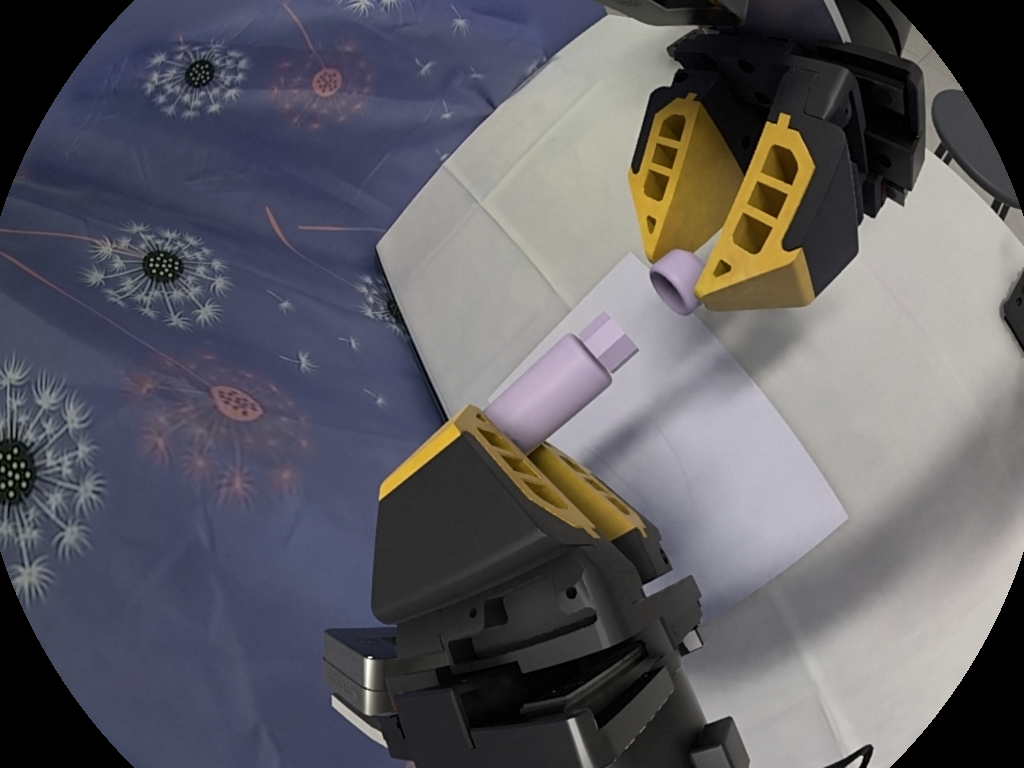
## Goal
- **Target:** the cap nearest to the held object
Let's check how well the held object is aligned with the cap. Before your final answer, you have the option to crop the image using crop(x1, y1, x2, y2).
crop(450, 170, 800, 520)
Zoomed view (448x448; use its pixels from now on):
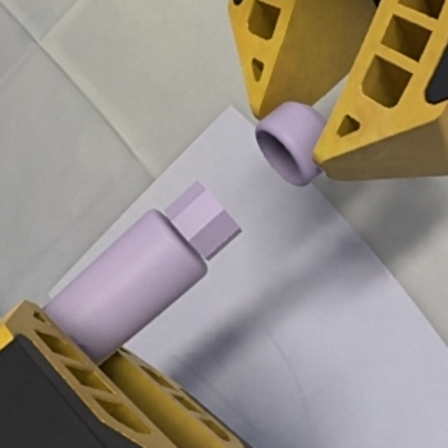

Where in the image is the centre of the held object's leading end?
x=220, y=205

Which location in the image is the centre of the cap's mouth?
x=278, y=157

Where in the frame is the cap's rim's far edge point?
x=270, y=164

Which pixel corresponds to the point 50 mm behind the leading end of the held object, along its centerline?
x=76, y=332

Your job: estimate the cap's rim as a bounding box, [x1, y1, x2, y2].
[256, 130, 301, 184]

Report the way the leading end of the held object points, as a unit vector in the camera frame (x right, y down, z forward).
[0.70, -0.65, -0.29]

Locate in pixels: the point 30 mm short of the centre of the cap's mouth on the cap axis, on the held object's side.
x=195, y=224

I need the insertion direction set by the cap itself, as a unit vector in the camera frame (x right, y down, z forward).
[0.78, -0.62, -0.13]

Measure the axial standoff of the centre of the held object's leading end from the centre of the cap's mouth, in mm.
23 mm

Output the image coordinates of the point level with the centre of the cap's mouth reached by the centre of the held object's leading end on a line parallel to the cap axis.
x=288, y=150

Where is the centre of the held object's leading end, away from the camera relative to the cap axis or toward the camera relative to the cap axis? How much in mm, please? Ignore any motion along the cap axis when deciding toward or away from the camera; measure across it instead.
Toward, 9 mm

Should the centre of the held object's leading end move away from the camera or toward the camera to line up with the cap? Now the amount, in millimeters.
Away, 9 mm

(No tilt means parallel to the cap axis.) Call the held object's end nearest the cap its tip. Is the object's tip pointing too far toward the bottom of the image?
No

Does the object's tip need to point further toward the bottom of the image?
Yes

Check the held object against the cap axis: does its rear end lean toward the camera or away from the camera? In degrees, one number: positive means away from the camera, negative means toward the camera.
10
